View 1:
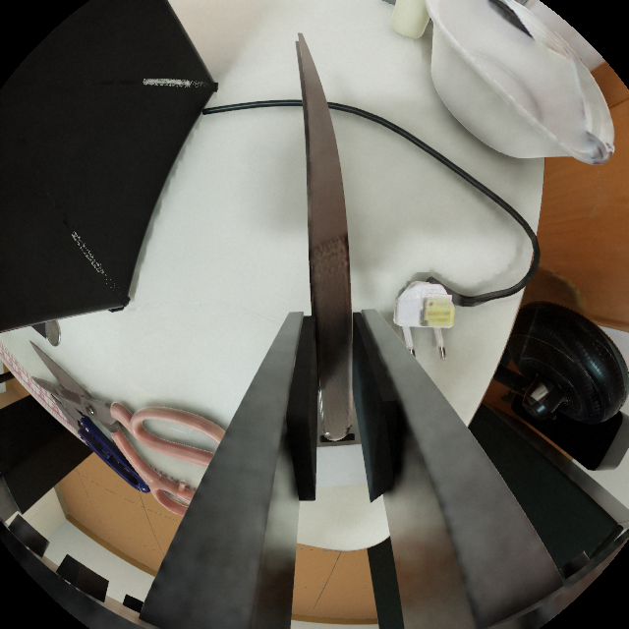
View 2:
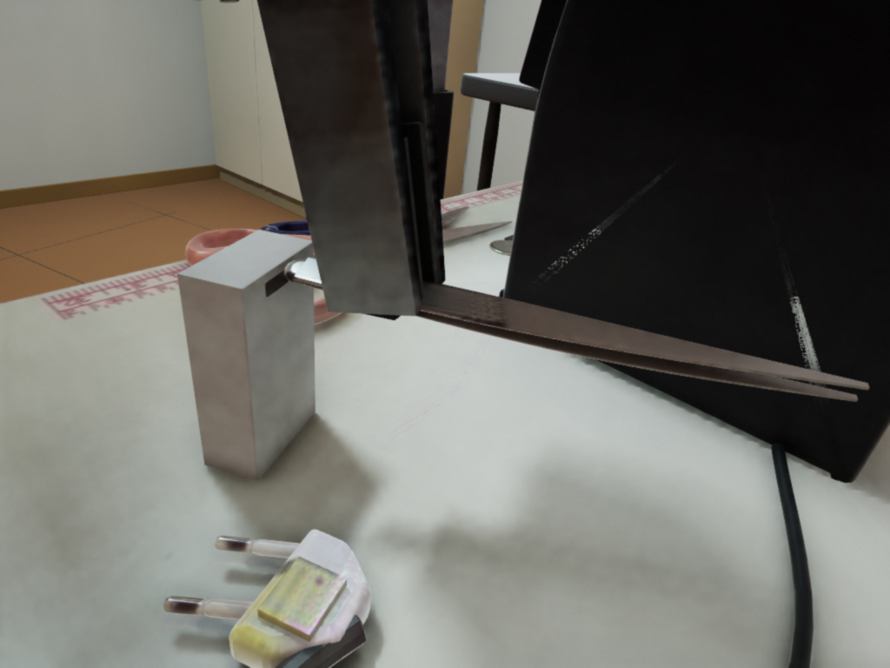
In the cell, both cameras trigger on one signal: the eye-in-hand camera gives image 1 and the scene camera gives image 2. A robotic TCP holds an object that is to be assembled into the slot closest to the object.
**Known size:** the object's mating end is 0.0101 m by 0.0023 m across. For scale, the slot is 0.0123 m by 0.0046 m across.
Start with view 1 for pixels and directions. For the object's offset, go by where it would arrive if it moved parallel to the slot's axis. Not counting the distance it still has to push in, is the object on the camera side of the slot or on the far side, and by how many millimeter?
On the camera side, 5.4 mm.

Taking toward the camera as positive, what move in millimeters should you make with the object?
-5.4 mm

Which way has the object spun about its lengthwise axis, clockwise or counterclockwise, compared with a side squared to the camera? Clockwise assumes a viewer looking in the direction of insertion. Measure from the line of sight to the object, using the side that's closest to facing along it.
Counterclockwise

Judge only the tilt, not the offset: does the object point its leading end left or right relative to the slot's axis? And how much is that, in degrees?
Right, 1 degree

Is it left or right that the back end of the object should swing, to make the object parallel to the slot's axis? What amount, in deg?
Right, 1 degree

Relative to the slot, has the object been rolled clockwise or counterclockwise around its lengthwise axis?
Counterclockwise

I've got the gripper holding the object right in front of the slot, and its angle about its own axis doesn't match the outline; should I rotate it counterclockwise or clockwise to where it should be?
Rotate it 17° clockwise.

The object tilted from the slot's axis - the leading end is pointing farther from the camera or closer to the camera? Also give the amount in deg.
Closer, 1 degree

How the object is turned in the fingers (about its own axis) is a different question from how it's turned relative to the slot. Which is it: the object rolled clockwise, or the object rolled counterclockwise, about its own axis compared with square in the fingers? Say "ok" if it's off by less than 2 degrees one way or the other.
Counterclockwise
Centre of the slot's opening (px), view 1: [337, 437]
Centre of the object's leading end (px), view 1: [337, 440]
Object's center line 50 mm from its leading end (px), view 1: [327, 280]
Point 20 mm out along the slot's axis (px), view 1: [335, 385]
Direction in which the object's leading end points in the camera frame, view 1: [0.08, 0.99, 0.12]
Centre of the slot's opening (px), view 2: [277, 282]
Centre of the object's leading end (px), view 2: [286, 266]
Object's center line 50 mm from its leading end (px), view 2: [462, 306]
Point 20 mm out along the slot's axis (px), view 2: [343, 297]
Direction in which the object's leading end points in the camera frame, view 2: [-0.96, -0.23, 0.18]
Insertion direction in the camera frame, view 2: [-0.95, -0.23, 0.19]
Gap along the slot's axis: 2.8 mm
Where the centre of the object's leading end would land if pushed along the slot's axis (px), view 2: [277, 264]
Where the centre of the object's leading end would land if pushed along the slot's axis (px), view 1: [337, 446]

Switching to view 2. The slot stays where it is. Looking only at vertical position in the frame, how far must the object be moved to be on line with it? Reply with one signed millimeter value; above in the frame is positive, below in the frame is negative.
-4.9 mm

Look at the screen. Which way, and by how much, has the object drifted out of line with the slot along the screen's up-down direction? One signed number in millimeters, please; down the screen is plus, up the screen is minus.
-4.9 mm
